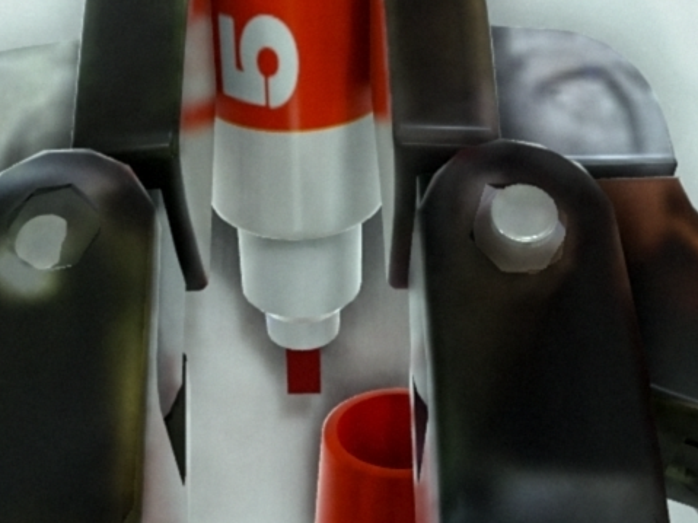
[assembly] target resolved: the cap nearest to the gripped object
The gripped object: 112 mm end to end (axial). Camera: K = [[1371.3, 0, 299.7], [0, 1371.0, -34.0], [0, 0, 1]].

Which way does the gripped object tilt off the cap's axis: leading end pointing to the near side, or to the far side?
far side

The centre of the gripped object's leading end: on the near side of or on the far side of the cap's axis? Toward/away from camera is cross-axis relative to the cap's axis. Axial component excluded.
far side

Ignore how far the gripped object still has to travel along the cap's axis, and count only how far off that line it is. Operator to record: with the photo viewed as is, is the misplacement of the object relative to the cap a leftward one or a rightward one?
Leftward

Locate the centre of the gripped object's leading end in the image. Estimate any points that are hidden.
[304, 384]

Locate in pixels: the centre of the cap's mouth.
[399, 430]

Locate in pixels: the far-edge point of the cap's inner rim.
[396, 394]

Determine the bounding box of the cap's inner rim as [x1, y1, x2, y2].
[337, 394, 463, 469]

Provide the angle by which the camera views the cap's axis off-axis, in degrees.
56°

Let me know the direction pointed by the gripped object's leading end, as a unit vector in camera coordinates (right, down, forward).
[0.03, 0.94, 0.34]

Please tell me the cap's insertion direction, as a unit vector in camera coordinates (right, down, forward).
[0.03, 0.96, 0.27]

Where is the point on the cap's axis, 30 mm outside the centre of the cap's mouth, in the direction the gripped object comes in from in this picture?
[396, 136]

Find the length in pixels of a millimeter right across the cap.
10.5

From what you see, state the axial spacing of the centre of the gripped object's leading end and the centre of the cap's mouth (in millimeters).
3.2 mm

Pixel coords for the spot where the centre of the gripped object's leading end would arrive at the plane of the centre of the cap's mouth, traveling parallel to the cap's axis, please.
[305, 413]

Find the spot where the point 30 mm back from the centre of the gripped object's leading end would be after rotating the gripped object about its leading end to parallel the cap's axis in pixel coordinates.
[295, 92]
